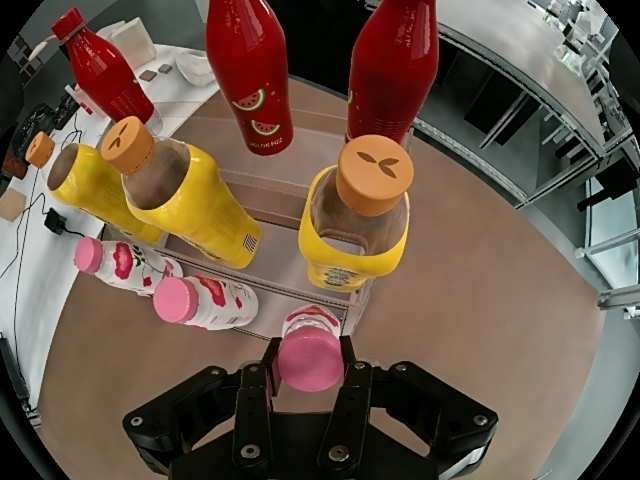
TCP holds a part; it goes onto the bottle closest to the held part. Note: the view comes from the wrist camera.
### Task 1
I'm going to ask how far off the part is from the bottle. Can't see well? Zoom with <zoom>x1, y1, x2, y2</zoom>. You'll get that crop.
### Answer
<zoom>250, 310, 360, 420</zoom>
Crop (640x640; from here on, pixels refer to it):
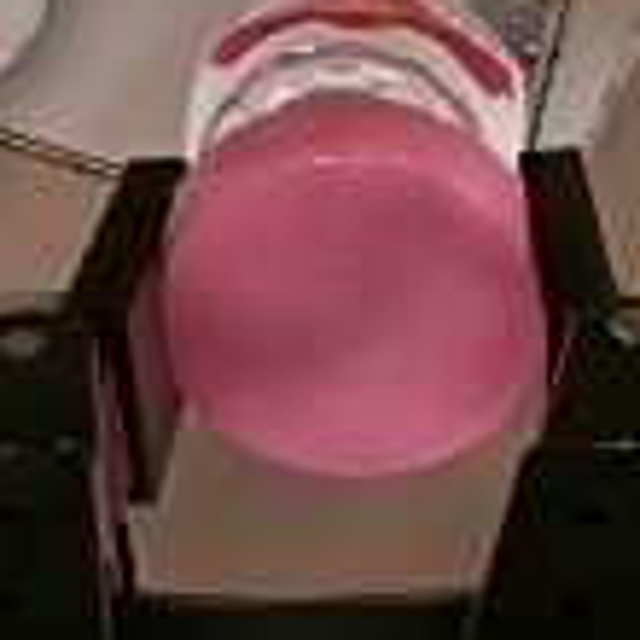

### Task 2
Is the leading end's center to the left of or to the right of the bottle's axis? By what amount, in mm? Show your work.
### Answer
Leading end at (353, 272), bottle at (339, 205)
Gap along the axis ≈ 33.1 mm
Pushed straight on, it lands at (361, 222)
Its miss has a component of 22.2 px right
Scale that way ≈ 7.88 px/mm
Offset = 22.2 / 7.88 = 2.8 mm
Answer: right, 2.8 mm

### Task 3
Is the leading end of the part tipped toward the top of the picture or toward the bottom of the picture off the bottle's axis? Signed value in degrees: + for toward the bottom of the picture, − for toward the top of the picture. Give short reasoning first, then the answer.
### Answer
Leading end at (353, 272)
10 mm back along its center line: (348, 317)
If it were straight, that would be at (350, 292)
The difference has a component of 26.0 px toward the bottom of the picture
At about 9.54 px/mm, that's 26.0 / 9.54 = 2.7 mm
Its rear end leans asin(2.7 / 10) = 16° that way, so its leading end points toward the top of the picture
Answer: -16
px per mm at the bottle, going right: 7.9
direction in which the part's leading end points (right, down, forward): [0.01, -0.01, 1.00]
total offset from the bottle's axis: 3.6 mm
